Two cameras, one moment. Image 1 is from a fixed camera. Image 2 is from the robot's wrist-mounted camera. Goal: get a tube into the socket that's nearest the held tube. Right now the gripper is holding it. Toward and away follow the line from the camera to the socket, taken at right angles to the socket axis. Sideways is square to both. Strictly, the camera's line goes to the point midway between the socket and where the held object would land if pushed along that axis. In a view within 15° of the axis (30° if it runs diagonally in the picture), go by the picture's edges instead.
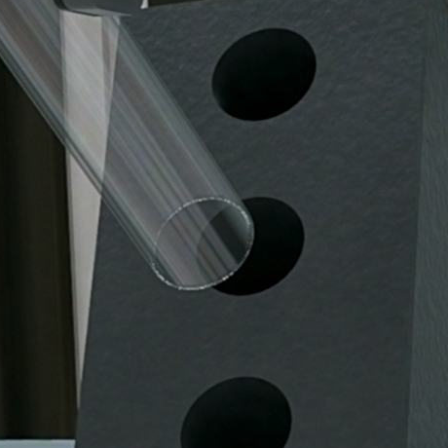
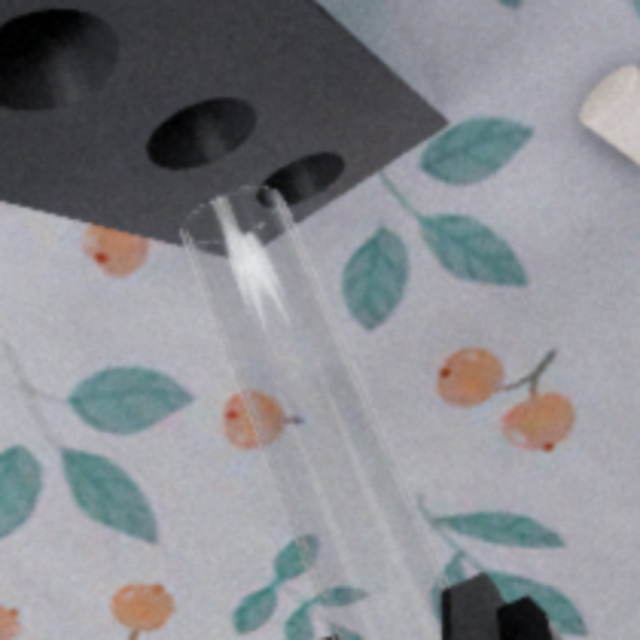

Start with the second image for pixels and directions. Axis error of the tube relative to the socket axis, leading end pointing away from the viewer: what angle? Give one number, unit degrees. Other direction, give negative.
0
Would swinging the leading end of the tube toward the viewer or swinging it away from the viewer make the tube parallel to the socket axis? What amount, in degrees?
0 deg
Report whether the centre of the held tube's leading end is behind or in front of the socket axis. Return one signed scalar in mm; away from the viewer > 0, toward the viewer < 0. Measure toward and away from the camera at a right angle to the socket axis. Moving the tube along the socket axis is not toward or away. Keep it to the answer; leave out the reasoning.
7.6
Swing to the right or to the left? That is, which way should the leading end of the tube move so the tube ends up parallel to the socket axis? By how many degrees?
1 deg left
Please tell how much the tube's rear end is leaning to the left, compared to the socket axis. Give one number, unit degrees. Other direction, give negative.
1
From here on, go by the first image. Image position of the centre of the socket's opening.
(250,245)
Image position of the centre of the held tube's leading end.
(202,242)
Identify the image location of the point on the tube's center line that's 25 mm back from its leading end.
(151,168)
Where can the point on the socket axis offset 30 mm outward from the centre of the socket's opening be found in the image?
(195,160)
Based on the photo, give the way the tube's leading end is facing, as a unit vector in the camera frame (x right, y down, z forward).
[0.29, 0.54, 0.79]
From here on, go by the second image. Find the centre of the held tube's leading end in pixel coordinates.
(232,215)
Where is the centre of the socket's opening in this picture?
(202,135)
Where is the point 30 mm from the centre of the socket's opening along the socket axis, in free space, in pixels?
(265,280)
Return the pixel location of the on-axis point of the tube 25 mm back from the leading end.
(281,338)
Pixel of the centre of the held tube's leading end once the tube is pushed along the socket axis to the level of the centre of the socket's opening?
(206,156)
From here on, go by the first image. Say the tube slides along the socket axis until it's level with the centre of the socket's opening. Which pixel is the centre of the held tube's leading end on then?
(226,279)
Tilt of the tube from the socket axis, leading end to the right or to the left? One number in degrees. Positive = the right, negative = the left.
0
